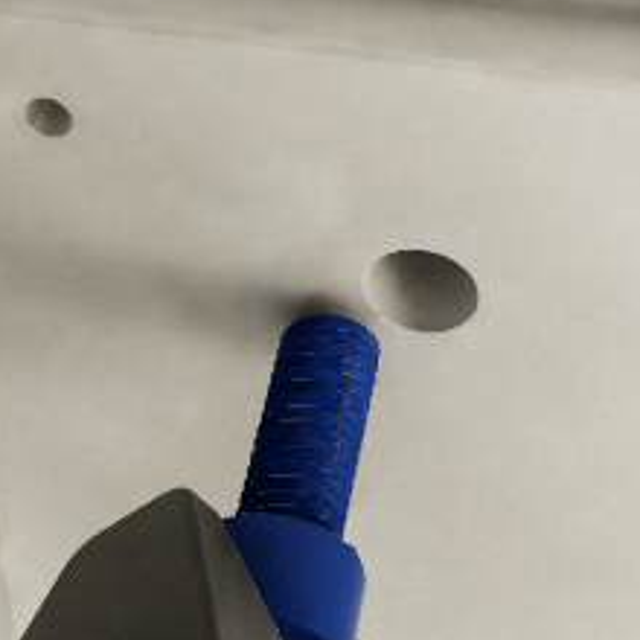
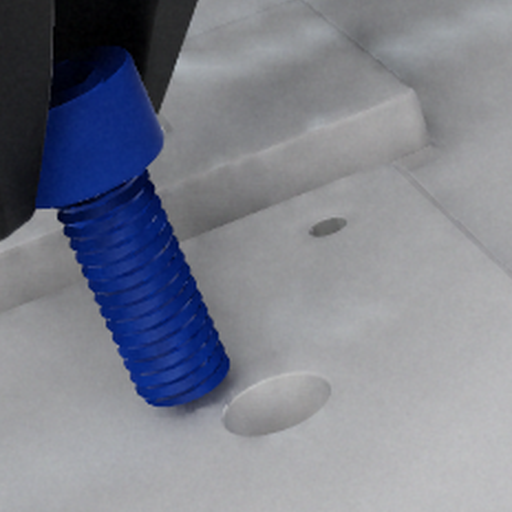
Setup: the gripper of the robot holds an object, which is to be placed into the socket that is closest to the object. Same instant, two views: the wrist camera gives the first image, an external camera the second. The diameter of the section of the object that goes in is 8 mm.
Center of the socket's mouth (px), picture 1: [420, 292]
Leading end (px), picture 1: [331, 346]
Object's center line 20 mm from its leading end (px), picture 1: [281, 559]
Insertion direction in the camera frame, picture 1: [0.16, -0.62, 0.76]
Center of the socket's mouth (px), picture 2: [276, 402]
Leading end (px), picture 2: [184, 379]
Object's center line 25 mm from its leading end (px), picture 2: [68, 116]
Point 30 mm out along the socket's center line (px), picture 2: [156, 65]
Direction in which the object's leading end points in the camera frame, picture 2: [0.33, 0.87, 0.38]
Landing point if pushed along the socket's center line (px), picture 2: [191, 396]
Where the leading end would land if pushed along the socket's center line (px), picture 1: [334, 331]

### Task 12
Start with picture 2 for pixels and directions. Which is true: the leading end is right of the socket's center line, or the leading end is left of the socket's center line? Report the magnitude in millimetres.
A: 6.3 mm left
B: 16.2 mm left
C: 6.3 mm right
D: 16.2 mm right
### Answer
A

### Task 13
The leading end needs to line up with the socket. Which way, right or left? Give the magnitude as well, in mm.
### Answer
Right, 6.3 mm

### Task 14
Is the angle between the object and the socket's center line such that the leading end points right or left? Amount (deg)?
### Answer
Right, 3 degrees

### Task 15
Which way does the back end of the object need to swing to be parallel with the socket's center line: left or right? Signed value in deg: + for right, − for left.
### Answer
3

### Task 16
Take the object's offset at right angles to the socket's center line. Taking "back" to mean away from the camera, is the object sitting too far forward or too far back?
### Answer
too far back

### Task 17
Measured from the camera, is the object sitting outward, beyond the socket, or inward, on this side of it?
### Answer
Outward
